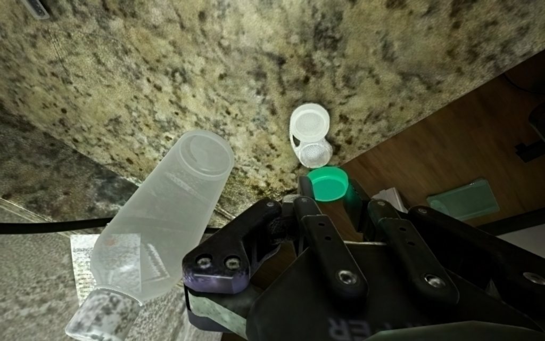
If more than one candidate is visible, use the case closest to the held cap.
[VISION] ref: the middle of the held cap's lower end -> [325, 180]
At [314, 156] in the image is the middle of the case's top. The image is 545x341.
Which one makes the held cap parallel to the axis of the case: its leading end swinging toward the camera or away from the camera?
away
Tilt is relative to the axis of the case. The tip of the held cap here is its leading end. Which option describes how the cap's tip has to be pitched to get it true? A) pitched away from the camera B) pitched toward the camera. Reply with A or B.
A
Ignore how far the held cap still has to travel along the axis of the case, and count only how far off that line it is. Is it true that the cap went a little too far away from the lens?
No
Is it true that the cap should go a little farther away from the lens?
Yes
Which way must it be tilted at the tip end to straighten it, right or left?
right
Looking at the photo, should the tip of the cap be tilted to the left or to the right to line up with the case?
To the right.
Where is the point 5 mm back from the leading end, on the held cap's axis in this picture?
[326, 186]
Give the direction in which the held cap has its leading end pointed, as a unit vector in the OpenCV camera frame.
[0.05, -0.75, 0.66]
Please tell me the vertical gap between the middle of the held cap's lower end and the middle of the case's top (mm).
37
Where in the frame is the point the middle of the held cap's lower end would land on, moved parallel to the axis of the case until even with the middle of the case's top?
[324, 150]
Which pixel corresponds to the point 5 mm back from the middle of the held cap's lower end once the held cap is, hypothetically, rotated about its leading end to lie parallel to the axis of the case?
[326, 185]
